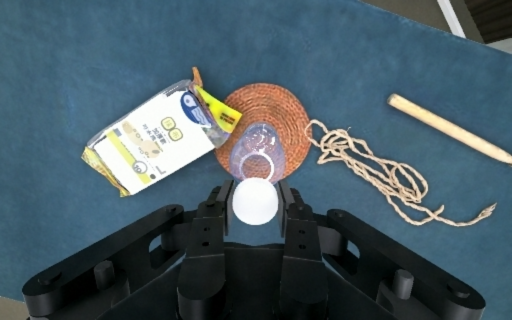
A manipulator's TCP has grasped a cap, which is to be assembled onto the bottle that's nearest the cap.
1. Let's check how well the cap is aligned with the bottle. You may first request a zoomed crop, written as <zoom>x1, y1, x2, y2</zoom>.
<zoom>200, 130, 310, 240</zoom>
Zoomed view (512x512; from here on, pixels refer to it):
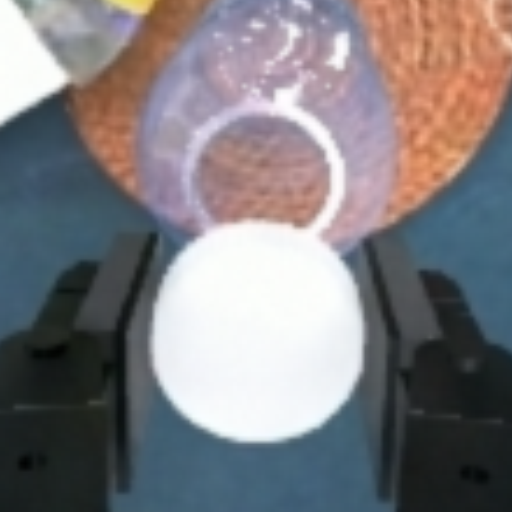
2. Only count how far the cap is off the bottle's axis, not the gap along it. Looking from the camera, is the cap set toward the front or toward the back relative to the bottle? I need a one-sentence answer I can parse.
It is set toward the back.
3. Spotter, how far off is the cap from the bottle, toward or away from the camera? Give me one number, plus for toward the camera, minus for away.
-9.8 mm
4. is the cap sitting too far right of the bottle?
yes
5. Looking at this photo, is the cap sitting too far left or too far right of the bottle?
It's sitting too far right.
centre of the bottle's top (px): (262, 179)
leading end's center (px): (258, 317)
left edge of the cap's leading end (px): (155, 307)
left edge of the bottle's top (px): (180, 171)
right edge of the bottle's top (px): (345, 188)
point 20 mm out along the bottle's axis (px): (258, 215)
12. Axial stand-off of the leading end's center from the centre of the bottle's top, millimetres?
Can't tell exactly from this far: about 29 to 49 mm. A closer look would settle it.
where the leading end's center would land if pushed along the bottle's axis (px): (266, 230)
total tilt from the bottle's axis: 1.7 degrees
